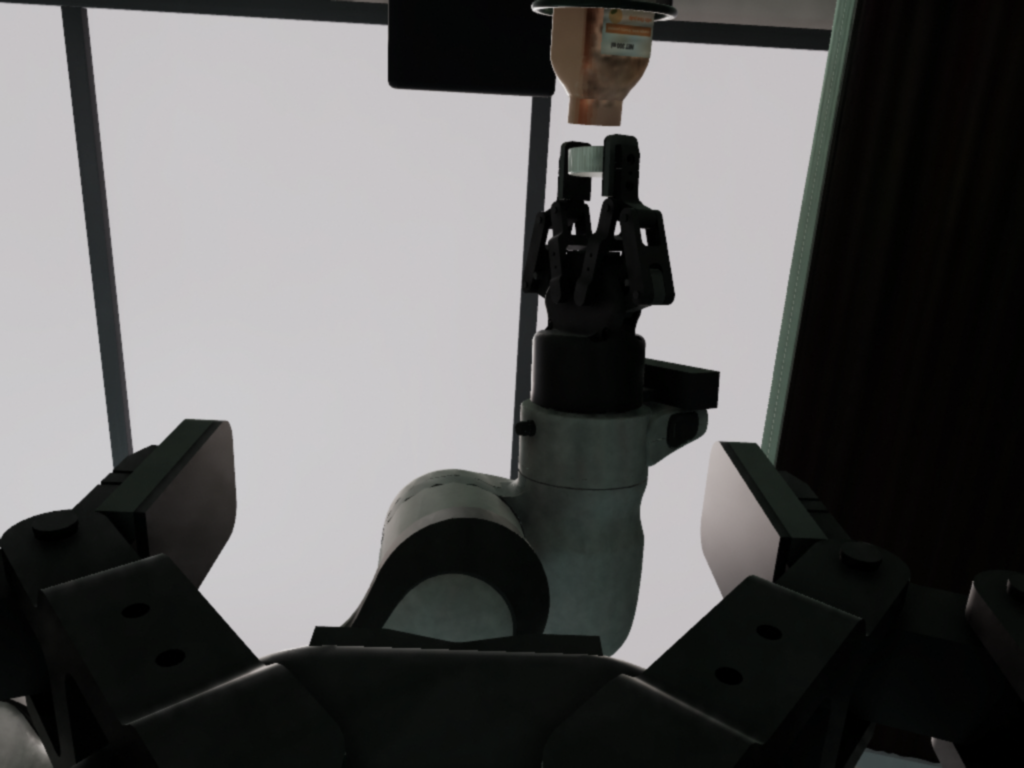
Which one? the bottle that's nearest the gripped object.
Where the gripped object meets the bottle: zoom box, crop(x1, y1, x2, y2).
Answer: crop(550, 110, 670, 230)
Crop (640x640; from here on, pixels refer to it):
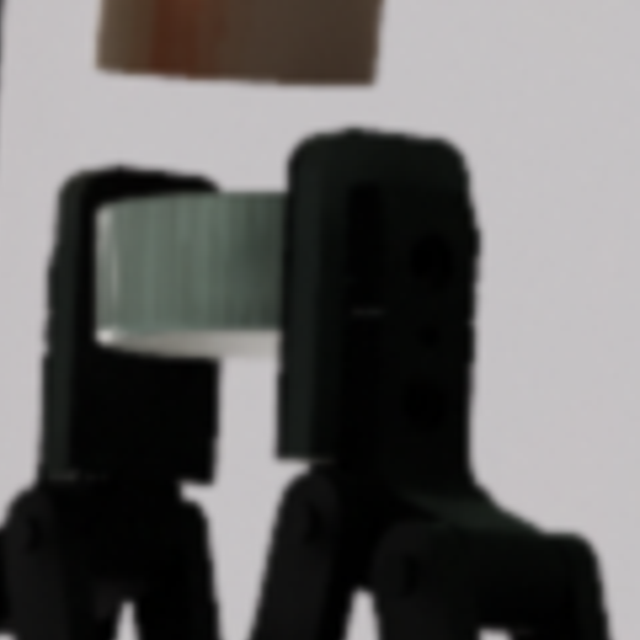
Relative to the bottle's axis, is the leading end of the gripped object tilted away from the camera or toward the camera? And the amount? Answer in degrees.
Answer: 10 degrees away
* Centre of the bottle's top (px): (232, 77)
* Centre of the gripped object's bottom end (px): (268, 212)
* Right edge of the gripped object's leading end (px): (439, 215)
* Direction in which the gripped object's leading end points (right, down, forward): [0.02, -0.99, -0.16]
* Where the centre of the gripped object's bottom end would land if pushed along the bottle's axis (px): (279, 82)
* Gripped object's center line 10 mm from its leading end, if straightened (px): (261, 297)
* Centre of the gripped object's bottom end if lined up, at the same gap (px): (222, 206)
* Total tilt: 10 degrees
